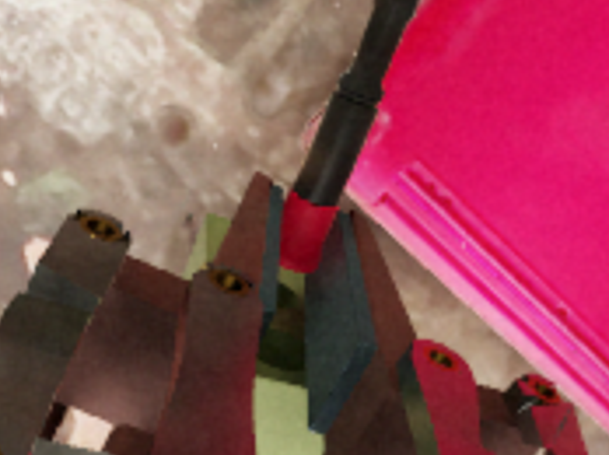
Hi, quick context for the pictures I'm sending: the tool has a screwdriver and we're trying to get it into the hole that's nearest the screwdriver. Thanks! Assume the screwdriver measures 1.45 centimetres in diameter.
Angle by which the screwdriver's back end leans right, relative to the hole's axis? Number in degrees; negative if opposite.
1
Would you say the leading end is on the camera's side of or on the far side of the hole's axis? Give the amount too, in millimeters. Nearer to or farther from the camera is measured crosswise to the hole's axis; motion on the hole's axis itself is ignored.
Camera's side, 3.0 mm
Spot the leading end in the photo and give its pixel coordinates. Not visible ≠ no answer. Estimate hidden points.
(288, 258)
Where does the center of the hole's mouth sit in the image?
(267, 290)
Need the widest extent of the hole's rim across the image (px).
66 px
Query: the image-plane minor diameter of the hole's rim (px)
27 px
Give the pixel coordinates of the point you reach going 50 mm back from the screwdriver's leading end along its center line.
(375, 53)
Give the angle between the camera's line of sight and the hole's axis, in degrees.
66°
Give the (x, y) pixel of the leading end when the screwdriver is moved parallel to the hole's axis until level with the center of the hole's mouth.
(271, 297)
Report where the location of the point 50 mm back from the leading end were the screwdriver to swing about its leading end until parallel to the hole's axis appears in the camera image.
(370, 51)
